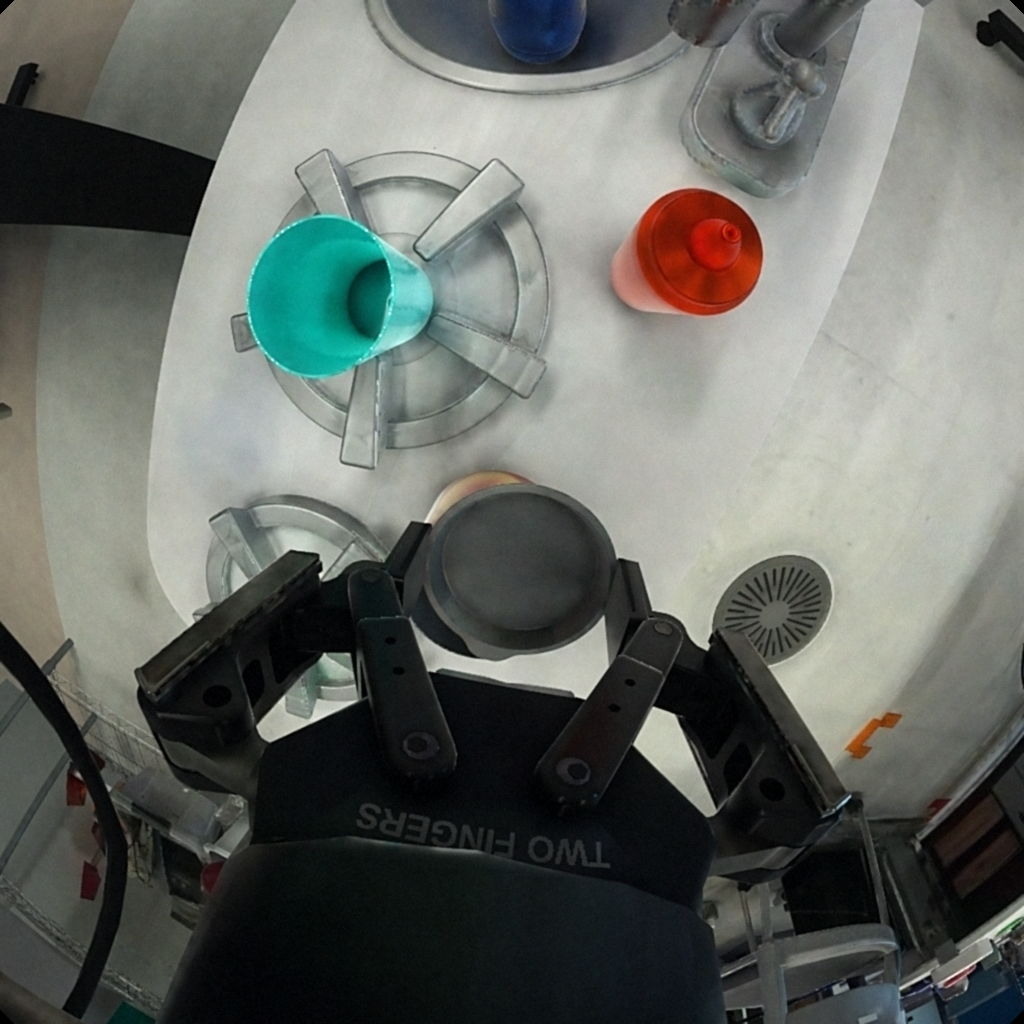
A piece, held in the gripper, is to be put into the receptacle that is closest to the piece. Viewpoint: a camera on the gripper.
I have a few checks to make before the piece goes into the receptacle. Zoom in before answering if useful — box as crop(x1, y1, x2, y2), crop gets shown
crop(320, 380, 700, 760)
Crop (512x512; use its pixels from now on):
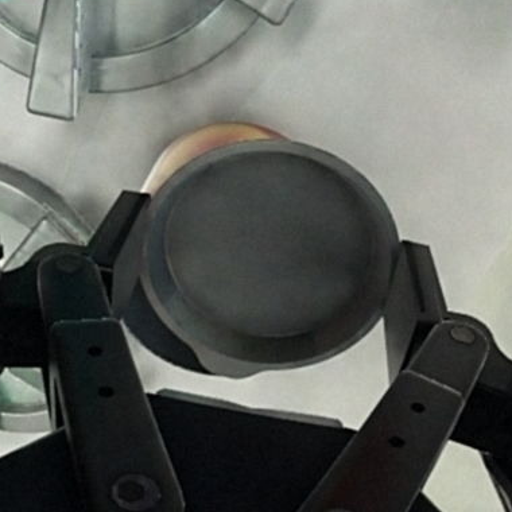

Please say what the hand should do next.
Shift the piece 0.012 m to the left and 0.020 m further from the camera. Then slide it straight in.

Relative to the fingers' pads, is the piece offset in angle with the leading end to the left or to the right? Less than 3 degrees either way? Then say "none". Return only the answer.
none

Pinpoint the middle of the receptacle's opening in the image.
[214, 290]

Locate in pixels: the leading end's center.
[269, 249]

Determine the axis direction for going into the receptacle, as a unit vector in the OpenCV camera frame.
[0.08, -0.38, 0.92]

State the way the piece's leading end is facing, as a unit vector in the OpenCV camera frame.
[0.06, -0.38, 0.92]

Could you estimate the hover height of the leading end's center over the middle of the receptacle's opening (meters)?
0.006

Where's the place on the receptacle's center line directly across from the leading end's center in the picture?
[211, 301]

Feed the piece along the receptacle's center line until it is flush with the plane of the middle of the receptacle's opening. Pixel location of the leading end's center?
[270, 239]

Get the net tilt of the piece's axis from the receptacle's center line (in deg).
1

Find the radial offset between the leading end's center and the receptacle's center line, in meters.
0.023
